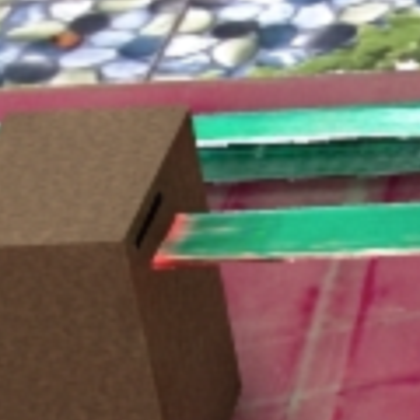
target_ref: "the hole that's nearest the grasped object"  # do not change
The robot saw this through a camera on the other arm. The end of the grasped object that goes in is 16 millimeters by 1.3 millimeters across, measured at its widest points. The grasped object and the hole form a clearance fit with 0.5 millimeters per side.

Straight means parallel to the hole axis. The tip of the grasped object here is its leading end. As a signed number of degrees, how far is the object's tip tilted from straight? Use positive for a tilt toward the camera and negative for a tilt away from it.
-4°

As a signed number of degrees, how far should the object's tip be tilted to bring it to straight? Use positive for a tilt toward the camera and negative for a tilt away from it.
+4°

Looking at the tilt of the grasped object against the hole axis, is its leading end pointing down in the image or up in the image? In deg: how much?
Down, 1 deg

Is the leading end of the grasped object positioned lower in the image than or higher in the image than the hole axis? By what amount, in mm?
Lower, 4 mm

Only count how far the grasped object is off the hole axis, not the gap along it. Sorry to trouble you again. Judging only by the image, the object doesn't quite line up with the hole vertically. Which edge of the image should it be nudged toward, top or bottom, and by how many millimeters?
Top, 4 mm
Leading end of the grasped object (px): x=164, y=240
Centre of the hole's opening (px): x=149, y=219
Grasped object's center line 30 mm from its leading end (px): x=335, y=231
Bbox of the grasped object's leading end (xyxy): [150, 214, 177, 267]
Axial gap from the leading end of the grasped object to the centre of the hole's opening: 3 mm
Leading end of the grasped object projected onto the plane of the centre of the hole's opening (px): x=149, y=241
